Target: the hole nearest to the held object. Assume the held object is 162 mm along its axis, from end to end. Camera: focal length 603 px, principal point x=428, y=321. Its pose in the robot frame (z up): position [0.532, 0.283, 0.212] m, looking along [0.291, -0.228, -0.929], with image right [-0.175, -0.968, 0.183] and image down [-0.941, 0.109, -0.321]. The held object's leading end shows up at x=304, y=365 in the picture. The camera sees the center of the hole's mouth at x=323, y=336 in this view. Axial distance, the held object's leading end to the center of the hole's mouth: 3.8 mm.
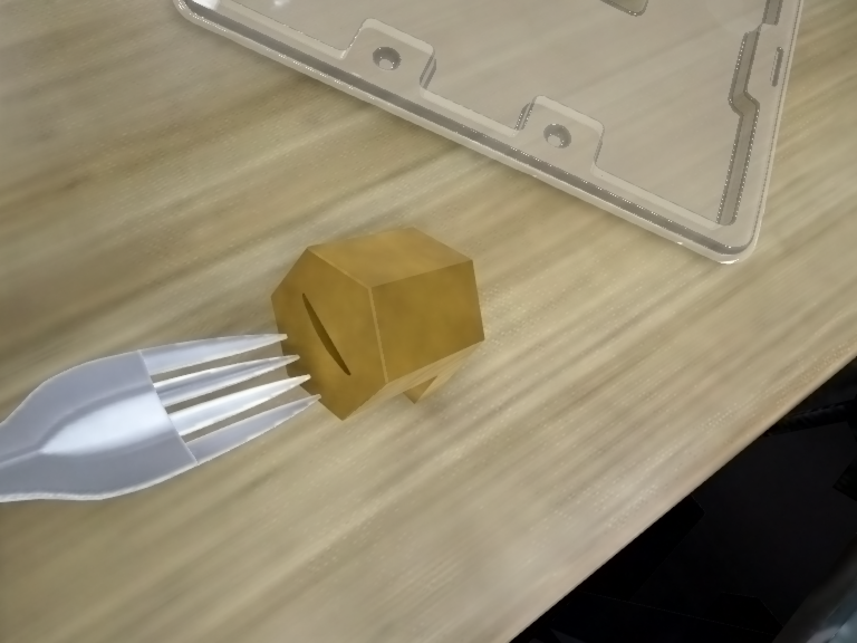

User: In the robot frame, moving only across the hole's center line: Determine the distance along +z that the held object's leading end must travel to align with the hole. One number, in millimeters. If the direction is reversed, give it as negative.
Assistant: +6.4
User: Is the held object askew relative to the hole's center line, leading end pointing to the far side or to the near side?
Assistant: far side
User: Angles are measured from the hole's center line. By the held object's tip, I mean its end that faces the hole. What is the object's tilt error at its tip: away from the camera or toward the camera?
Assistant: The tip is off by 3° away from the camera.
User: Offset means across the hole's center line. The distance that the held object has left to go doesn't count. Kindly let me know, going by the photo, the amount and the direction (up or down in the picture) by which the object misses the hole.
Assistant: Down, 5.2 mm
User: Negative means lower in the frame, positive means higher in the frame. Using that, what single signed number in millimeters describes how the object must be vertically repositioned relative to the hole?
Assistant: +5.2 mm
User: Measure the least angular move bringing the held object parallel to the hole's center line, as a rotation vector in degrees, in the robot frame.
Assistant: [-3, -2, 1]
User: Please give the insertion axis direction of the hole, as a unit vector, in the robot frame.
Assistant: [0.32, -0.81, -0.48]
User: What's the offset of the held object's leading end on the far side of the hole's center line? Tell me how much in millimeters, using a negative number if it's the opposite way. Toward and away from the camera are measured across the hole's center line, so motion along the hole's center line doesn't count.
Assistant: +6.0
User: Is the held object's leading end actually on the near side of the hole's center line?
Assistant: no
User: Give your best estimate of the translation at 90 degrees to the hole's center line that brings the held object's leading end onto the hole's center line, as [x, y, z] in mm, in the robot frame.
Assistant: [4.3, -2.1, 6.4]
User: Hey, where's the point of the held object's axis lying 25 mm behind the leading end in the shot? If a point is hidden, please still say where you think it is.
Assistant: x=213, y=395
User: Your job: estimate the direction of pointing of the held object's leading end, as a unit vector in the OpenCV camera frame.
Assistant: [0.61, -0.19, 0.77]
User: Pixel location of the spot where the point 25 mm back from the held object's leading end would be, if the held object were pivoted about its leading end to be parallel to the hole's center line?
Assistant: x=211, y=399
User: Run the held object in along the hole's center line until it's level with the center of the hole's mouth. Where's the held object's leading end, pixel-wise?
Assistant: x=316, y=361
